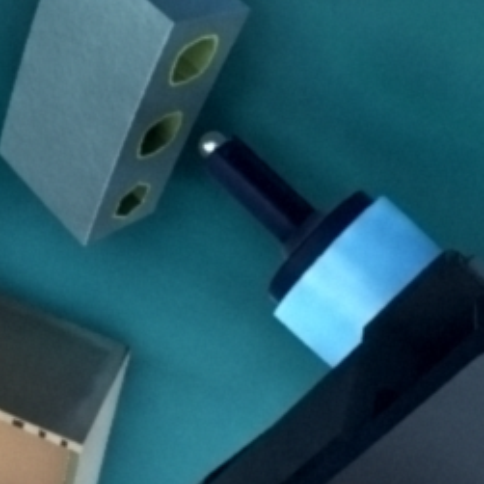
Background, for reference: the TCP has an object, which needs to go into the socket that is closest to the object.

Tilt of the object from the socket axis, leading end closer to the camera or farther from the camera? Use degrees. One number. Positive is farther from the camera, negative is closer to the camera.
-6
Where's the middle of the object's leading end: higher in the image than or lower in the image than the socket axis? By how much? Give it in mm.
7.3 mm higher
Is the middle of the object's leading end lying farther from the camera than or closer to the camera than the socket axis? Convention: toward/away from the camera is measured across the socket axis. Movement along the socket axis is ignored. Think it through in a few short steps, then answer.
Leading end at [203, 136], socket at [159, 135]
Gap along the axis ≈ 8.3 mm
Pushed straight in, it lands at [181, 116]
Its miss has a component of 3.9 px farther from the camera
Scale that way ≈ 1.62 px/mm
Offset = 3.9 / 1.62 = 2.4 mm
So: farther
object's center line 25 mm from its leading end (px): [272, 201]
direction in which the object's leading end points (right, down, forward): [-0.73, -0.68, 0.00]
